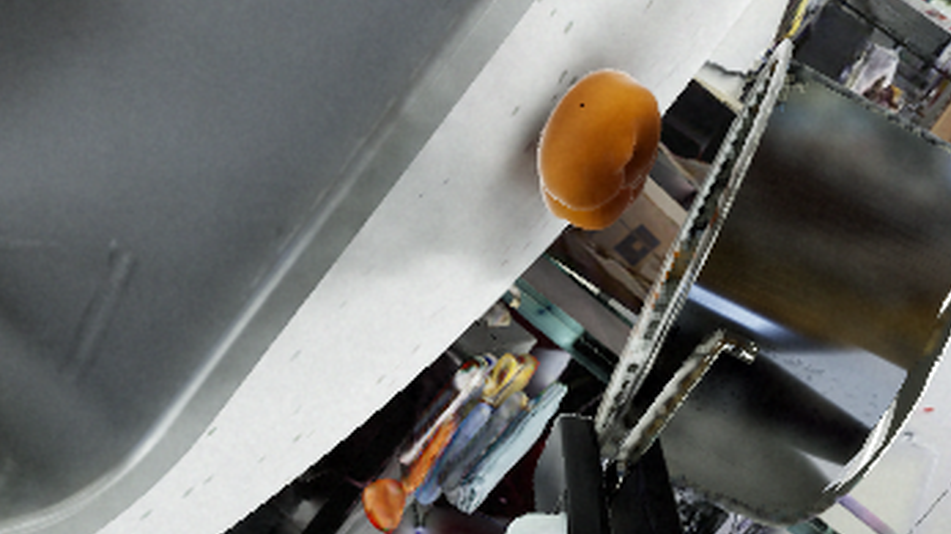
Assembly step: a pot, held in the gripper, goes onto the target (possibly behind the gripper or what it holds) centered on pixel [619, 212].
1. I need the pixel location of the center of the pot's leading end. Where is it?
[676, 255]
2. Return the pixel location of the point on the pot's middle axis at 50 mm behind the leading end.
[833, 329]
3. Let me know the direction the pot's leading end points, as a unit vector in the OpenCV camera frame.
[-0.90, -0.43, 0.03]
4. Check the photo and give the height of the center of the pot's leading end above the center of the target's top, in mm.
19.8 mm
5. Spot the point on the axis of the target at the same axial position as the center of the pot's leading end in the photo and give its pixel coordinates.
[674, 255]
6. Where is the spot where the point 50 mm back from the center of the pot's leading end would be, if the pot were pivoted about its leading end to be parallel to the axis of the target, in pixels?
[816, 364]
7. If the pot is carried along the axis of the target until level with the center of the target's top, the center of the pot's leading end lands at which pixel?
[623, 214]
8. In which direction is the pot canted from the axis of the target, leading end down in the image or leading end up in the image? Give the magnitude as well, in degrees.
down, 13°
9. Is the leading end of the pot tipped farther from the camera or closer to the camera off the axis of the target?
closer
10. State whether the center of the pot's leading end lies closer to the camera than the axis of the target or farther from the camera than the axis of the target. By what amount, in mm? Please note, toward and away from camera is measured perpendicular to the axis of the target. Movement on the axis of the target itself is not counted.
Can't tell exactly from this view: somewhere between 7.0 mm closer and 13.0 mm farther. A closer look or another angle would help.
